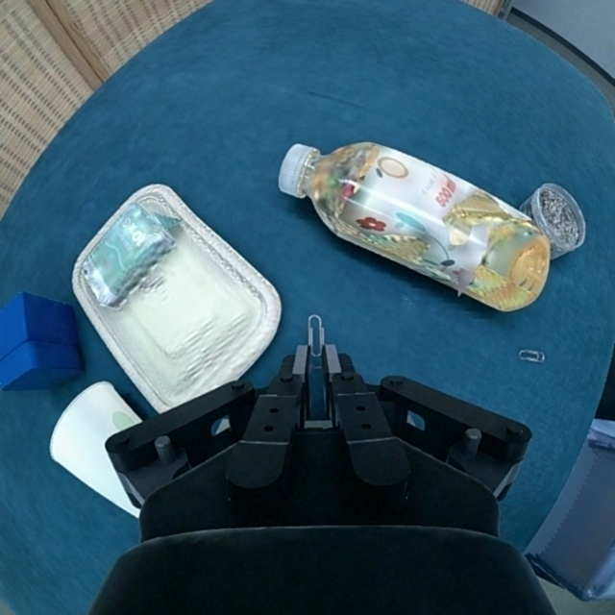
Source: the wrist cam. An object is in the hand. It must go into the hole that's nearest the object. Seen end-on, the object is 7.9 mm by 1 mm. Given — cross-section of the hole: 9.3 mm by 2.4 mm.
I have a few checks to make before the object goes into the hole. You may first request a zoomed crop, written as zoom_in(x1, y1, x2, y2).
zoom_in(240, 300, 390, 450)
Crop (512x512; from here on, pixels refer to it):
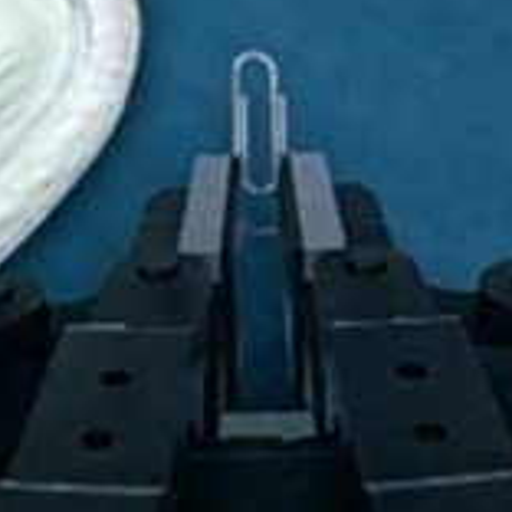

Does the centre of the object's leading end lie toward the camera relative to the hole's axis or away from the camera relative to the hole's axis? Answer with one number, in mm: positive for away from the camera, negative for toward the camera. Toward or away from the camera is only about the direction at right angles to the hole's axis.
7.8

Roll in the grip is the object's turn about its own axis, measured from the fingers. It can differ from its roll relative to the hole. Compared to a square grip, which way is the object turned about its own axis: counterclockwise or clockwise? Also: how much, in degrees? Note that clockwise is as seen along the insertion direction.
Can't tell exactly from this view: probably between 24° clockwise and 4° counterclockwise. A closer look or another angle would help.

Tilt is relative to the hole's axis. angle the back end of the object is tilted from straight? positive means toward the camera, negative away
-12°

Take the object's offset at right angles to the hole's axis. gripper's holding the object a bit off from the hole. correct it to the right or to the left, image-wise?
to the left

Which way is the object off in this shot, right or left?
It's off to the right.

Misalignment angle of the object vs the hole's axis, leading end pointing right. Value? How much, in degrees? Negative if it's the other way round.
0

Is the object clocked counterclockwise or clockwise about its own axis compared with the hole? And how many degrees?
Hard to tell from this view: somewhere between 10° clockwise and 19° counterclockwise. A closer look or another angle would help.

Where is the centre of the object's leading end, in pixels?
[262, 236]

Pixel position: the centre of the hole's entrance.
[253, 439]

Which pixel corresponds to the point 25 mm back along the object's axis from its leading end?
[257, 75]

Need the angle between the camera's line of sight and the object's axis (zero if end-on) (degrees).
79°

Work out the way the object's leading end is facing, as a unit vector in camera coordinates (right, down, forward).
[0.03, 1.00, -0.02]

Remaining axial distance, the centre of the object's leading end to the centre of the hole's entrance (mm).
32.8 mm

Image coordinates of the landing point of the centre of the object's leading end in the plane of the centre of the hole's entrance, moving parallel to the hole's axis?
[265, 413]

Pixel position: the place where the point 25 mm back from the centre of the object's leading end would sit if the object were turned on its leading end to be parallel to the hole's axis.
[259, 80]
